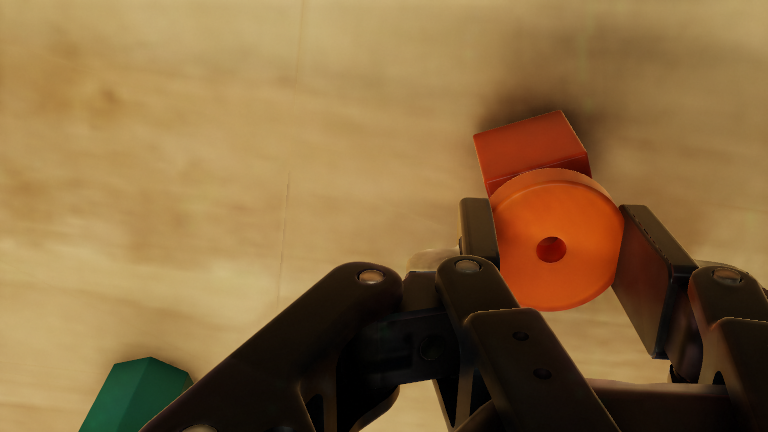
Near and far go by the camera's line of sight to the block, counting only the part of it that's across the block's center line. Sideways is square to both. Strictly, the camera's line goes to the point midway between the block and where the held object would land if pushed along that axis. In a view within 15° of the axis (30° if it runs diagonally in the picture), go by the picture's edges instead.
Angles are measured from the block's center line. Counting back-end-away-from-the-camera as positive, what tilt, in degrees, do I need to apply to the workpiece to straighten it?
7 degrees
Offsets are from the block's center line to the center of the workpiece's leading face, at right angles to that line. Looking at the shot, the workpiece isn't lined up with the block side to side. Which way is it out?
Left
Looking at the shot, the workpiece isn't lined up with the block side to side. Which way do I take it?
Right
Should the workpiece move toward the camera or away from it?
away
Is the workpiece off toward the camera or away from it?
toward
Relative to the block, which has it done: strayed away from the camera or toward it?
toward
